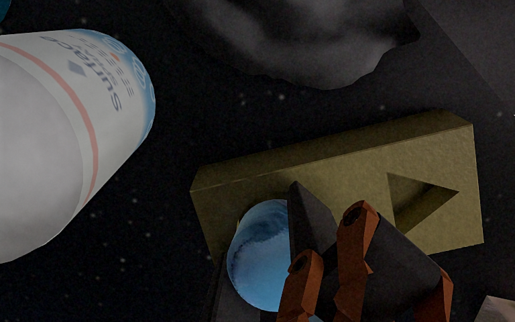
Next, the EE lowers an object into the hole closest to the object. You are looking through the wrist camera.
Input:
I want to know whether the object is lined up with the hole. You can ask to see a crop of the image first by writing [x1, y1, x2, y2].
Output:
[200, 150, 350, 300]
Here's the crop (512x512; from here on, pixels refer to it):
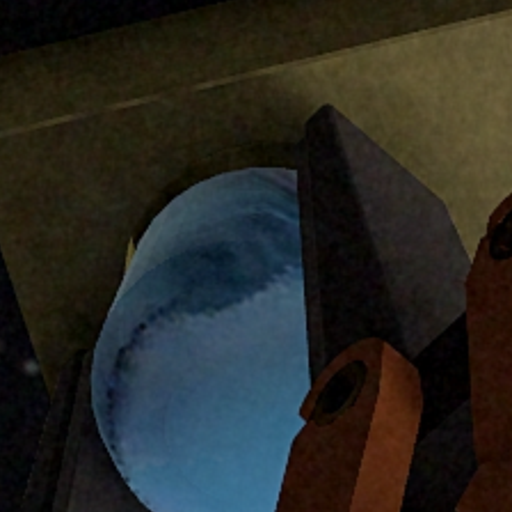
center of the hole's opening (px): [273, 279]
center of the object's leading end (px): [271, 307]
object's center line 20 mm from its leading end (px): [256, 378]
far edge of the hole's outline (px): [283, 407]
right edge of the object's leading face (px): [419, 303]
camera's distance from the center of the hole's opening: 20.0 cm
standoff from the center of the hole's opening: 8 mm
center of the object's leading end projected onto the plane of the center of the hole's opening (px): [268, 279]
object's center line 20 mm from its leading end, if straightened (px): [277, 392]
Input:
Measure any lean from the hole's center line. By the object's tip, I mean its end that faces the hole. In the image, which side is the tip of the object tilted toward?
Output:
Right
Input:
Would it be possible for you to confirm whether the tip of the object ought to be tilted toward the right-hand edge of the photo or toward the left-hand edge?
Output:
It ought to be tilted toward the left-hand edge.
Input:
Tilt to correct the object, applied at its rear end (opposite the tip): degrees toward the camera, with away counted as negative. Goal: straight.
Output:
-6°
